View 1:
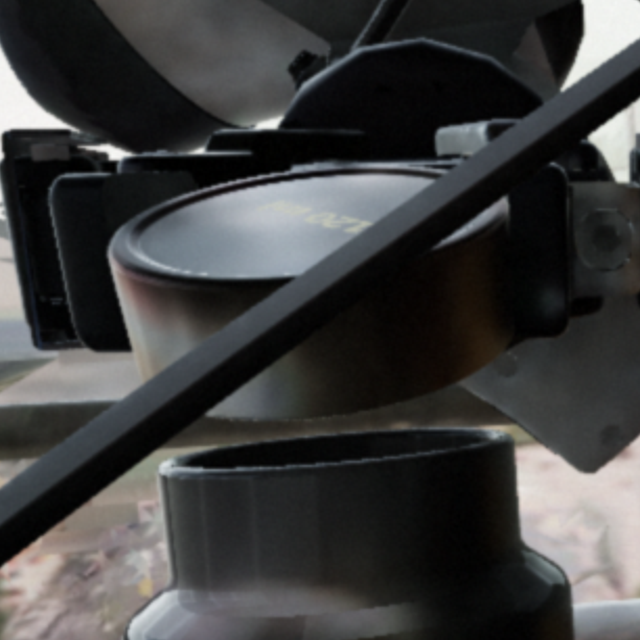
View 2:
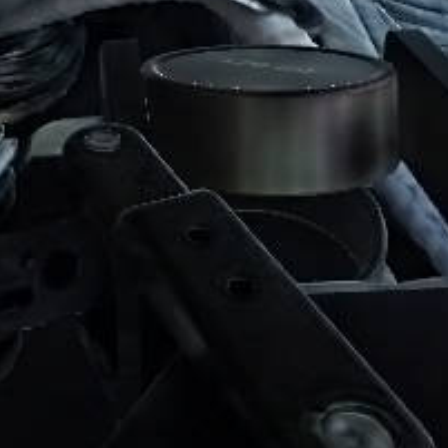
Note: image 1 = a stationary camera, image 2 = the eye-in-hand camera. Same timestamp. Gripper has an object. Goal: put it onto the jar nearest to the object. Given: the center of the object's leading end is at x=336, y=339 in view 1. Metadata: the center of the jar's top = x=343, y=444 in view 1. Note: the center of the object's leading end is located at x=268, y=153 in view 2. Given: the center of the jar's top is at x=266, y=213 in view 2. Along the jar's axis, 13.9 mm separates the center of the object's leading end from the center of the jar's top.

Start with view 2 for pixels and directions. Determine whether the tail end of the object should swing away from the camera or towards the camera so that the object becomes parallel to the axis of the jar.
towards
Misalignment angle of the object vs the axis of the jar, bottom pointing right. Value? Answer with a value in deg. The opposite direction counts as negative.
5
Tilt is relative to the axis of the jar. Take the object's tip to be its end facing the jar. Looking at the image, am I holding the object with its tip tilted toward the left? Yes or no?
No
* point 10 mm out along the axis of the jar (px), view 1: x=336, y=369
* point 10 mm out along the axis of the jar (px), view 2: x=268, y=170
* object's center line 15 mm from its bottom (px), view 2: x=266, y=73
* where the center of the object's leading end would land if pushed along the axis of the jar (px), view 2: x=264, y=213
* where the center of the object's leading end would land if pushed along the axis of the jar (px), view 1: x=345, y=443
